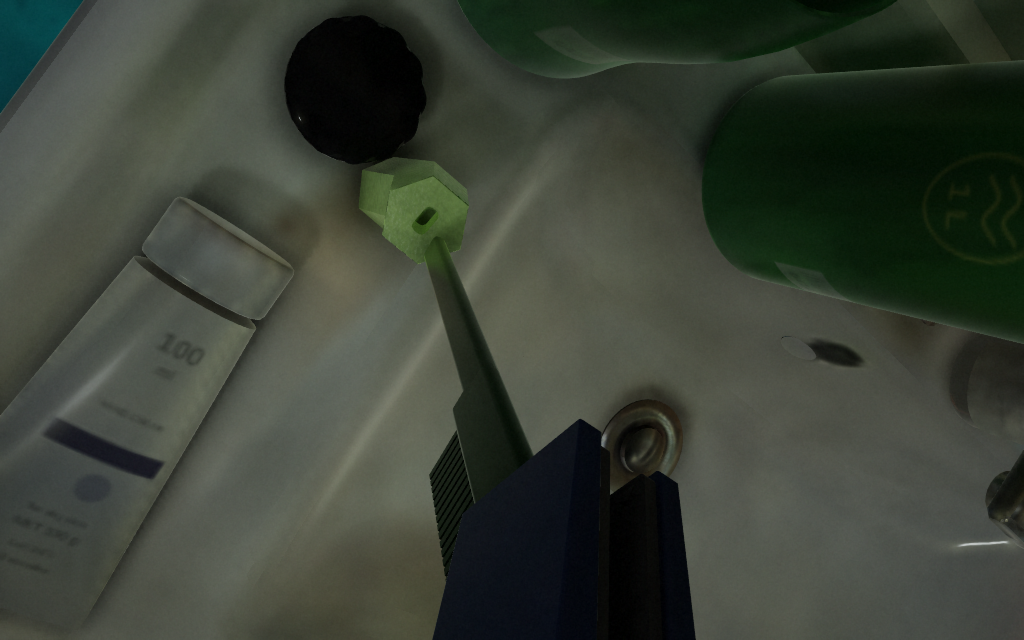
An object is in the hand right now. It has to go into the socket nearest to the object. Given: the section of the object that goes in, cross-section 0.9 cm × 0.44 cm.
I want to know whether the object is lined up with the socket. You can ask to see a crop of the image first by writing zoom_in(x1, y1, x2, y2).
zoom_in(370, 200, 490, 320)
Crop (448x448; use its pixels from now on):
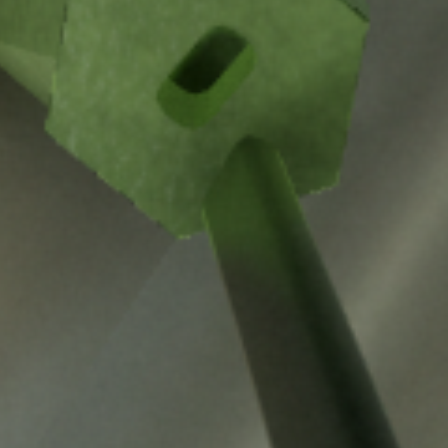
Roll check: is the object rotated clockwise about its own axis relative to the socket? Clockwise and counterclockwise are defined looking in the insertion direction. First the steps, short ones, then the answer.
Across its leading end, its midline runs from (215, 221) to (263, 137)
Matched to the socket, that would run from (207, 216) to (271, 142)
So it's rolled about 11° counterclockwise
Answer: No
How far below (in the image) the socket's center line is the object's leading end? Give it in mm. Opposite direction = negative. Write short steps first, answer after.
Leading end at (239, 179), socket at (206, 77)
Gap along the axis ≈ 3.2 mm
Pushed straight in, it lands at (239, 170)
Its miss has a component of 93.7 px down in the image
Scale that way ≈ 10.7 px/mm
Offset = 93.7 / 10.7 = 8.8 mm
Answer: +8.8
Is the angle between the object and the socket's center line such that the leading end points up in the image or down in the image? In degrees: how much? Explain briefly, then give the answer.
Leading end at (239, 179)
50 mm back along its center line: (290, 327)
If it were straight, that would be at (231, 342)
The difference has a component of 13.0 px up in the image
At about 12.53 px/mm, that's 13.0 / 12.53 = 1.0 mm
Its tail end leans asin(1.0 / 50) = 1° that way, so its leading end points down in the image
Answer: Down, 1°
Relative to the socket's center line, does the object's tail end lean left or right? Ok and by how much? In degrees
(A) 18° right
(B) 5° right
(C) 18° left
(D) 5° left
B
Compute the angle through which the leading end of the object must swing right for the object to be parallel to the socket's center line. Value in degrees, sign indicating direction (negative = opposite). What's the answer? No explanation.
+5
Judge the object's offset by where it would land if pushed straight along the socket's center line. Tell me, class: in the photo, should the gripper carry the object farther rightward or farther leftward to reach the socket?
It should carry it farther leftward.
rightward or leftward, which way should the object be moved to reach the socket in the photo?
leftward
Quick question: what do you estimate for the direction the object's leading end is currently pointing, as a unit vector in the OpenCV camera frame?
[-0.16, -0.30, 0.94]
